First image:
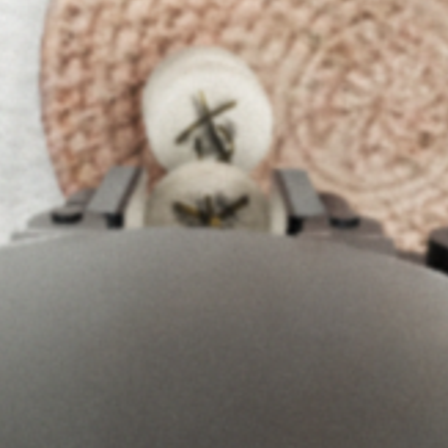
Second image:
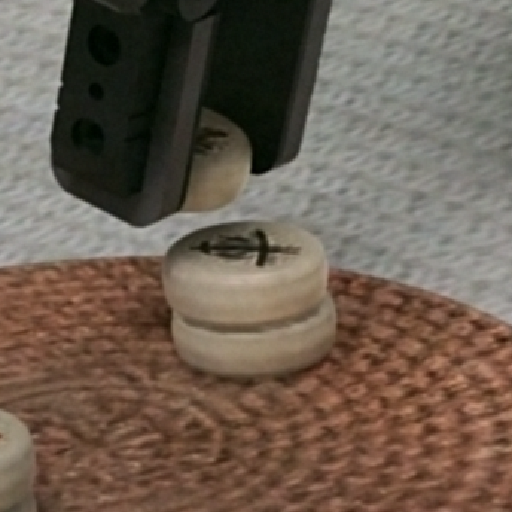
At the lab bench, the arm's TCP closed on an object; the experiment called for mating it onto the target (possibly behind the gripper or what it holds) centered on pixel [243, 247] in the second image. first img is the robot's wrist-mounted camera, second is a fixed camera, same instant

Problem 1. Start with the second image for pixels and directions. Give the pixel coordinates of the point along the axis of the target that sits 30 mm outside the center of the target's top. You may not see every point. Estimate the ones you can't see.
(233, 71)

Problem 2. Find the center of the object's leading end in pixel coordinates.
(164, 179)

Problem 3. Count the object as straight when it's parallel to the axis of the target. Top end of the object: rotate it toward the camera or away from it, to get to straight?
Away

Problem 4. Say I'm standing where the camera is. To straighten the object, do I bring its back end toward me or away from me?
Away

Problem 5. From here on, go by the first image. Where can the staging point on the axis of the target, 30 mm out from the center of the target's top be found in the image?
(220, 204)

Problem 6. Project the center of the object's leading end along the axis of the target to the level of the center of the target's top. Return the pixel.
(205, 201)

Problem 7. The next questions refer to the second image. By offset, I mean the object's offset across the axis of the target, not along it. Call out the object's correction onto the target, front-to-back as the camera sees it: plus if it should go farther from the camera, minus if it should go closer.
-10.4 mm

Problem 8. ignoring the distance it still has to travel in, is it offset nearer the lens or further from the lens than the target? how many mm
further from the lens, 10.4 mm

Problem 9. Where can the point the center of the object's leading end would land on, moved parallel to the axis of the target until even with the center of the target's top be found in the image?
(167, 227)

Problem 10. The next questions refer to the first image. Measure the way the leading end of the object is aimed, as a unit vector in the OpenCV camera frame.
[-0.04, -0.29, 0.96]

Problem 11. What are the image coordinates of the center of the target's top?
(210, 133)

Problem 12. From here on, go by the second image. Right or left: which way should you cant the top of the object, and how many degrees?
Left, 13 degrees

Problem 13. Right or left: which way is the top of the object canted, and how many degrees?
Right, 13 degrees

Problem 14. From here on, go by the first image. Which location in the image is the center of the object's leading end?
(207, 221)

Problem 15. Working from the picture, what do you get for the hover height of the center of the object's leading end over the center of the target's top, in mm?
8.4 mm

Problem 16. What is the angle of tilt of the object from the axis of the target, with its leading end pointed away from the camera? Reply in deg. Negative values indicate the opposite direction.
14
